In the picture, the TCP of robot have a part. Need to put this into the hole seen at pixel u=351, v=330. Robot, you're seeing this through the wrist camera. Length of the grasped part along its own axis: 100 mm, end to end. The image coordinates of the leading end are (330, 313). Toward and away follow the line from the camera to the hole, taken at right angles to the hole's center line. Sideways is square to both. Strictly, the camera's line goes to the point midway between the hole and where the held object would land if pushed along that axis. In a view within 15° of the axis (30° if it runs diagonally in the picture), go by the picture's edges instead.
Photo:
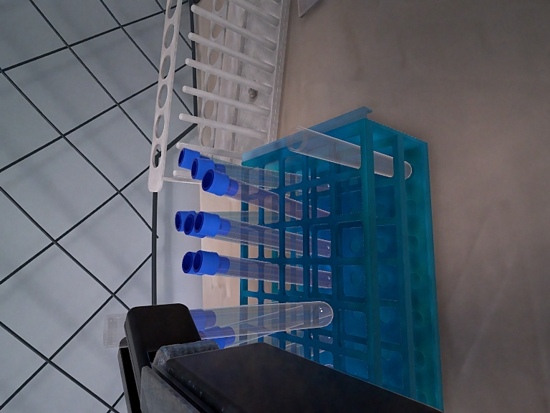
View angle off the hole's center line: 40 degrees
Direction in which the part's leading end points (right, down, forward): [0.85, 0.09, 0.51]
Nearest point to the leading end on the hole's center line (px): (334, 333)
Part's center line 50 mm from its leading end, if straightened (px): (245, 325)

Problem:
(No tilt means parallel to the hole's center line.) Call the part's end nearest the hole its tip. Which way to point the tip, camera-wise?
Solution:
Away from the camera.

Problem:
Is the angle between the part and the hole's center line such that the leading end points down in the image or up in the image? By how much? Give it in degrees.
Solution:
Down, 3 degrees

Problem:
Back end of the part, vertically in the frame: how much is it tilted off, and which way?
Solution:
3°, up
